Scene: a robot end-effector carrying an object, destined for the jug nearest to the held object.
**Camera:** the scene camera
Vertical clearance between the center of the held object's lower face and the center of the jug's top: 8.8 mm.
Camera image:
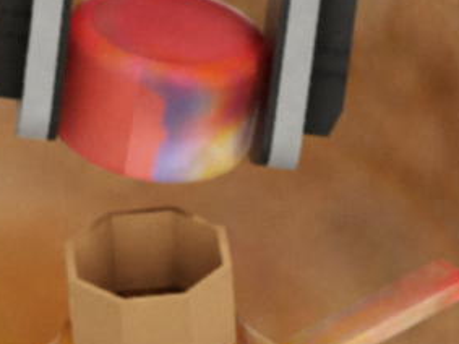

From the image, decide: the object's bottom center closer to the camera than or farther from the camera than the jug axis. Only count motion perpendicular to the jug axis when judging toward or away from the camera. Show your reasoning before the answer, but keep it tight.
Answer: Bottom at (150, 135), jug at (147, 253)
Gap along the axis ≈ 8.8 mm
Pushed straight on, it lands at (153, 176)
Its miss has a component of 76.4 px farther from the camera
Scale that way ≈ 3.2 px/mm
Offset = 76.4 / 3.2 = 23.9 mm
=> farther

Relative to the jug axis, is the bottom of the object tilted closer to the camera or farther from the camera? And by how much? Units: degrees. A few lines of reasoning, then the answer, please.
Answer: If it were straight, the object would be seen about 57° from end-on
It's seen about 62° from end-on
Its rear end leans 62 - 57 = 5° farther from the camera, so its bottom points closer to the camera
=> closer, 5°

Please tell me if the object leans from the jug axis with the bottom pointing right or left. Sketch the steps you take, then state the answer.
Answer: Bottom at (150, 135)
20 mm back along its center line: (166, 36)
If it were straight, that would be at (144, 39)
The difference has a component of 21.9 px right
At about 5.72 px/mm, that's 21.9 / 5.72 = 3.8 mm
Its rear end leans asin(3.8 / 20) = 11° that way, so its bottom points left
=> left

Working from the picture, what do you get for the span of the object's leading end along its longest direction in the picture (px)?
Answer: 201 px

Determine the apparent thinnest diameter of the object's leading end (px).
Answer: 95 px

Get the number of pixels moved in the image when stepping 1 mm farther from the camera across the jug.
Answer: 3.3

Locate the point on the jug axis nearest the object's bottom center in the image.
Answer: (144, 211)
